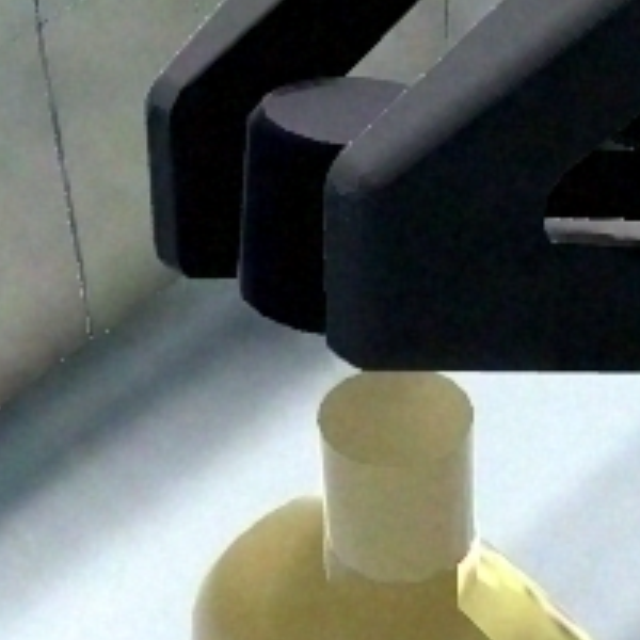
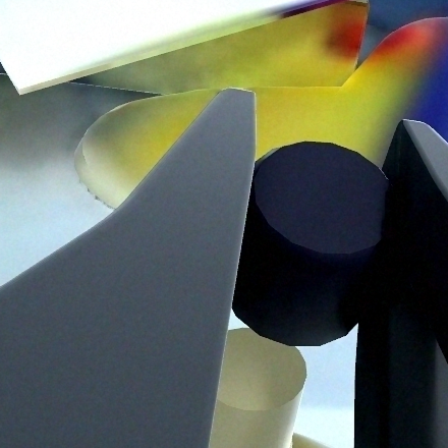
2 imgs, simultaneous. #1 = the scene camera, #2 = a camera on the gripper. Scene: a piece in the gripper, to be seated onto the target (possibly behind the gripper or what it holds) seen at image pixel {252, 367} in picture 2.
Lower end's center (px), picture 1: [343, 295]
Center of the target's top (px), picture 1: [394, 415]
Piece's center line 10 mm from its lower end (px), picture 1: [354, 164]
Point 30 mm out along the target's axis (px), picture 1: [376, 61]
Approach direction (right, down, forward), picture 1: [0.10, 0.79, 0.61]
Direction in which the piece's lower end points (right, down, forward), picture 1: [-0.04, 0.89, 0.45]
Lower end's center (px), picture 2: [296, 283]
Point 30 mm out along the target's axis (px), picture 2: [299, 127]
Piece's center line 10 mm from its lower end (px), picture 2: [317, 222]
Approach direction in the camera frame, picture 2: [-0.22, 0.82, 0.53]
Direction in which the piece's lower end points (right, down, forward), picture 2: [-0.27, 0.67, 0.69]
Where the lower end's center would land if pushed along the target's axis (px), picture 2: [279, 357]
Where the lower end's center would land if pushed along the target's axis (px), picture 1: [351, 409]
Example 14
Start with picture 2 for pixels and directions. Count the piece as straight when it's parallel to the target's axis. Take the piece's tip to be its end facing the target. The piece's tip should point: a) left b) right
b
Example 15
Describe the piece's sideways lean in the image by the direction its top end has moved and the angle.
Right, 3.8°
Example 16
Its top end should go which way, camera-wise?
Away from the camera.
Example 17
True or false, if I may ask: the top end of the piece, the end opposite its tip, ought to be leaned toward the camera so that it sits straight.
False
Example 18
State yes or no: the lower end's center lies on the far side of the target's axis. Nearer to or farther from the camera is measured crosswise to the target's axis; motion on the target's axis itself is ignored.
Yes
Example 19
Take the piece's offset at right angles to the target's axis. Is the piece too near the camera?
No
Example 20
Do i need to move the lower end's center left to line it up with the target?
Yes
